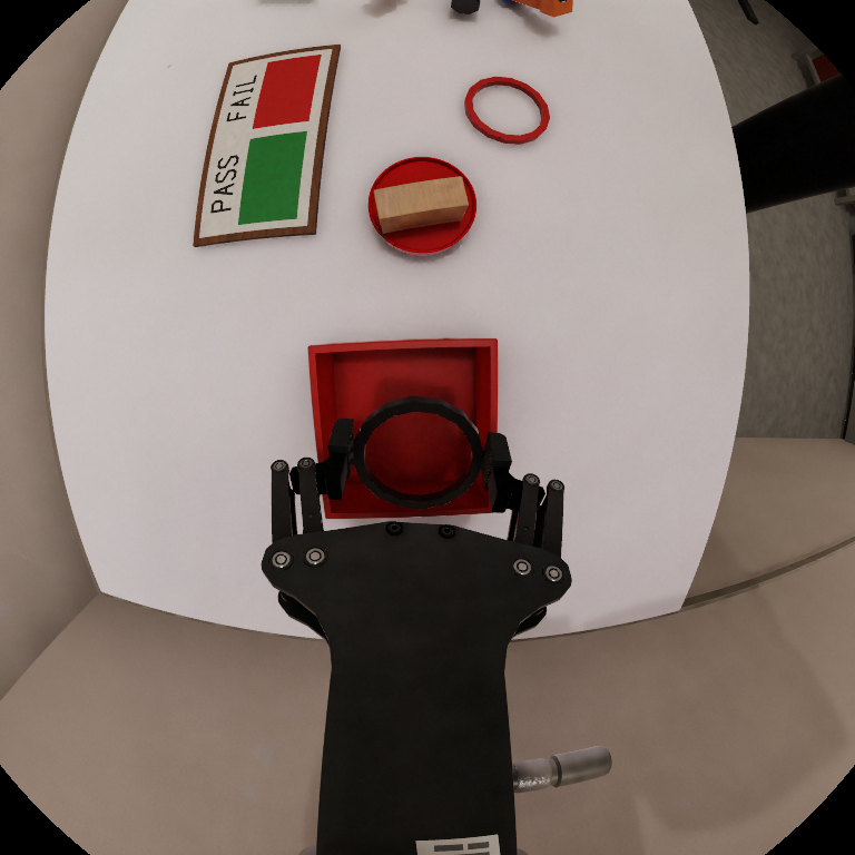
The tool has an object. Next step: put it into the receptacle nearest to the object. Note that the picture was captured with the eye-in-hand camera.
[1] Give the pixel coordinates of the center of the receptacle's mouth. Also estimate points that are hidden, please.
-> (405, 434)
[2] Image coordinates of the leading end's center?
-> (418, 453)
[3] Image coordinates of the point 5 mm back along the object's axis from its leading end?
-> (418, 460)
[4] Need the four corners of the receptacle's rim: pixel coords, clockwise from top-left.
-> (314, 352), (491, 346), (488, 508), (330, 513)
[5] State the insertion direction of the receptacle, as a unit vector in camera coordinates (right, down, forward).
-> [-0.04, -0.24, 0.97]
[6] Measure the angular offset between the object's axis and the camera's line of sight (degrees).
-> 34
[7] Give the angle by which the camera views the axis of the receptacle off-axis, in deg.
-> 15
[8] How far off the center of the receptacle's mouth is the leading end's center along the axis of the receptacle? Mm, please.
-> 20 mm
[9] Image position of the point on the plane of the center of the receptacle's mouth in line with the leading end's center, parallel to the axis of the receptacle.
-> (417, 441)
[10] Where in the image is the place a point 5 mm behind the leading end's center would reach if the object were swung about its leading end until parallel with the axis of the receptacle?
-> (418, 457)
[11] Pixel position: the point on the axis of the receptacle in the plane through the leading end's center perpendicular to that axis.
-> (404, 446)
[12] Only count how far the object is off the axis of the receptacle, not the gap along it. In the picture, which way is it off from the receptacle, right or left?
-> right
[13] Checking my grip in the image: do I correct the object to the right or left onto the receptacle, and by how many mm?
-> Left, 6 mm
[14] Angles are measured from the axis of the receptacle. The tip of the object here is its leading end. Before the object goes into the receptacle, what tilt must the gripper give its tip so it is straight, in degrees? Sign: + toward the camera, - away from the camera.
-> -16°
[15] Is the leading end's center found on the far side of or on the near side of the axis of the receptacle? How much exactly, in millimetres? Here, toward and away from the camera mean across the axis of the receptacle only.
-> 3 mm to the far side
